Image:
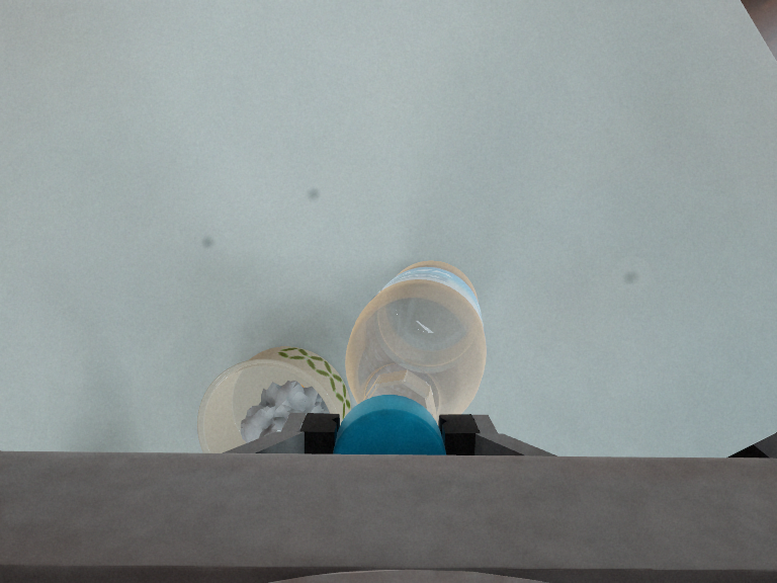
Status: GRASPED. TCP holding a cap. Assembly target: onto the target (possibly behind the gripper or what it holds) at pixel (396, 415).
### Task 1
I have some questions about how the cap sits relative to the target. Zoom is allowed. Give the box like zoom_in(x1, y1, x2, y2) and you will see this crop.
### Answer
zoom_in(320, 350, 500, 530)
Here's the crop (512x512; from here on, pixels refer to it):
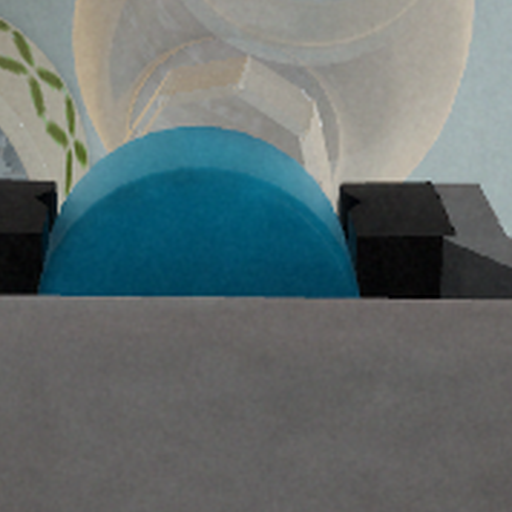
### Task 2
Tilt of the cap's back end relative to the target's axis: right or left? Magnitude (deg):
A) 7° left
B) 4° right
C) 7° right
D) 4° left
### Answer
C
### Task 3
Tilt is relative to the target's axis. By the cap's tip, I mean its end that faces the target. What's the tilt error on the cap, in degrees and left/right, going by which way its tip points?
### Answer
7° left
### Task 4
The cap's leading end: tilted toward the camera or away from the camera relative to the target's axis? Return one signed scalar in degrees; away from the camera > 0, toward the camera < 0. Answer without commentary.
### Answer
4
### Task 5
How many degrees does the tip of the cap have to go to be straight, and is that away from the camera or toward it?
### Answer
4°, toward the camera
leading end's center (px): (196, 266)
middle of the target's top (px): (218, 186)
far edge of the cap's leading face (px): (154, 404)
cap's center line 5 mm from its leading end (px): (197, 287)
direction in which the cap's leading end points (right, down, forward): [-0.01, -0.12, 0.99]
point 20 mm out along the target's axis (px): (195, 257)
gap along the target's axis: 22.2 mm
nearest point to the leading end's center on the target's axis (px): (192, 266)
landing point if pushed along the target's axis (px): (222, 186)
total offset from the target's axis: 0.5 mm
